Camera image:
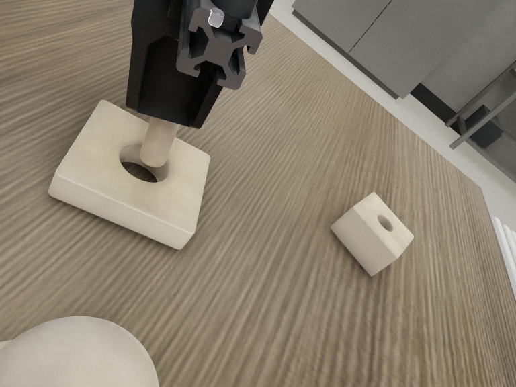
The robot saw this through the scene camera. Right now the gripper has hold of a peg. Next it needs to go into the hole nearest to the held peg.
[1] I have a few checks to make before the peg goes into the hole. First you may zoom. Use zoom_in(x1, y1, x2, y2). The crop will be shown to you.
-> zoom_in(100, 80, 220, 200)
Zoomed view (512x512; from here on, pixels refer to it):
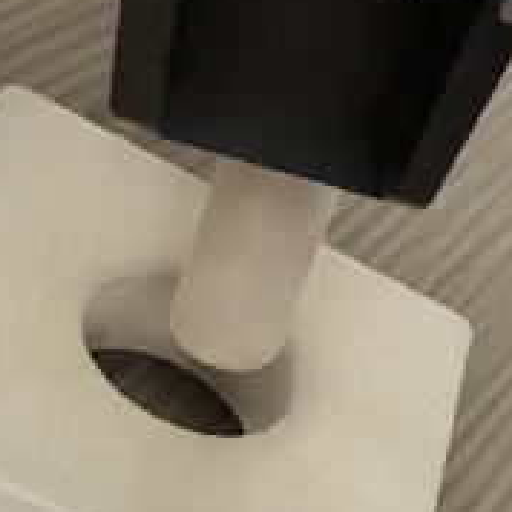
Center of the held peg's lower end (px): x=223, y=336
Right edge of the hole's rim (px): x=293, y=402
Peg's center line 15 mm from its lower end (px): x=274, y=192
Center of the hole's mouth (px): x=194, y=347
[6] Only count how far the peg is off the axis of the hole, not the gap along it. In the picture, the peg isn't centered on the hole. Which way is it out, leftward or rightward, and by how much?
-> Rightward, 1.5 mm
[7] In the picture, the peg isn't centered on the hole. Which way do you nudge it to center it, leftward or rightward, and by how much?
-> Leftward, 1.5 mm
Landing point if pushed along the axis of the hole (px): x=214, y=352
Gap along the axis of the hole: 2.0 mm
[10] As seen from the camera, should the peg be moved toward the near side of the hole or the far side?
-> near
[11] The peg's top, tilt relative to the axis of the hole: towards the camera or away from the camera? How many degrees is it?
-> Towards, 1 deg
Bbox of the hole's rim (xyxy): [84, 267, 297, 432]
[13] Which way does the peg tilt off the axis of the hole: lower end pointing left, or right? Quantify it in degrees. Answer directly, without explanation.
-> Right, 8 deg
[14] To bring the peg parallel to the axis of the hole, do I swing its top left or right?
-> Right
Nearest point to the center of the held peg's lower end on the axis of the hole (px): x=204, y=331
